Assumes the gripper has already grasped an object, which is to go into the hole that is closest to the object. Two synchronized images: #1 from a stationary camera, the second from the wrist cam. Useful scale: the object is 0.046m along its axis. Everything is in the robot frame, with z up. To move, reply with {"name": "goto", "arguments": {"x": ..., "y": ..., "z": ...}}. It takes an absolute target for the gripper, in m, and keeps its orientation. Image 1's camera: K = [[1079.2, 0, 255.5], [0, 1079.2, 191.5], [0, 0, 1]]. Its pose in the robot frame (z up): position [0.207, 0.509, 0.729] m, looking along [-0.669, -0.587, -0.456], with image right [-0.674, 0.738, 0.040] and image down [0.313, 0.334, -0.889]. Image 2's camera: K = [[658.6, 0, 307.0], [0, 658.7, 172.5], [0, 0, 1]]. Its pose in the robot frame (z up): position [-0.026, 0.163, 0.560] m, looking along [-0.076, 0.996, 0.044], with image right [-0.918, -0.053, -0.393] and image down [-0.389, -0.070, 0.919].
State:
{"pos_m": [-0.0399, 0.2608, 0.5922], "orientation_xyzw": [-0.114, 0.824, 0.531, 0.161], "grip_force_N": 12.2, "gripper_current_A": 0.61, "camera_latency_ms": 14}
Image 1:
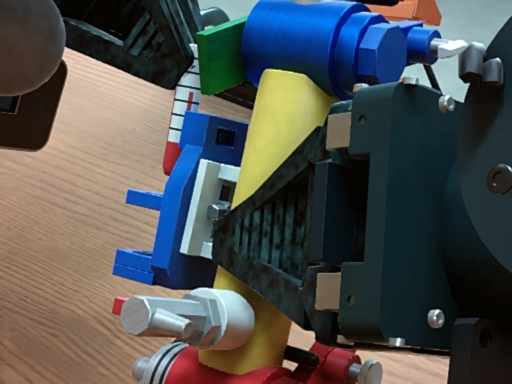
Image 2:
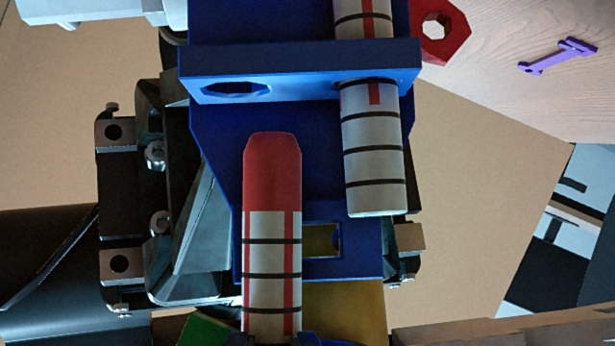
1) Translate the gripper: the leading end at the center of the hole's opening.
{"name": "goto", "arguments": {"x": -0.0321, "y": 0.2616, "z": 0.5880}}
